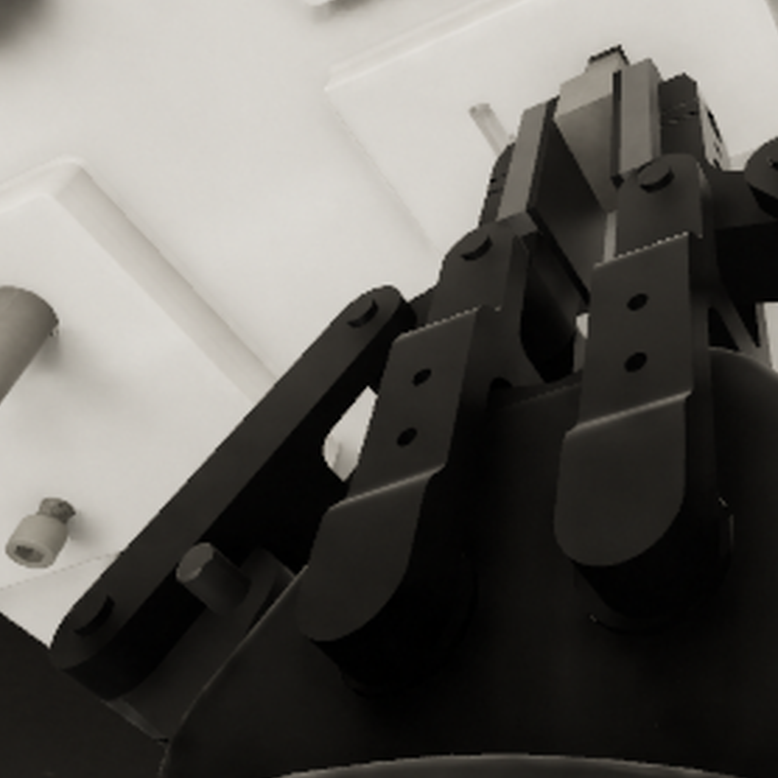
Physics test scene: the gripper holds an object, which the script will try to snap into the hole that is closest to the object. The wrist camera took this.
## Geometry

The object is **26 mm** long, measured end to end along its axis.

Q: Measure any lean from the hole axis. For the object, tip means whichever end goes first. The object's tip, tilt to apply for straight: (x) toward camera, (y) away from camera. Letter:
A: x

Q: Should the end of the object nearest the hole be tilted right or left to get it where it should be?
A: left

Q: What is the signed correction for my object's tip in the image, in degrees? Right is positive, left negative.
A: -3°

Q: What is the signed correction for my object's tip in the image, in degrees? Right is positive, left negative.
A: -3°
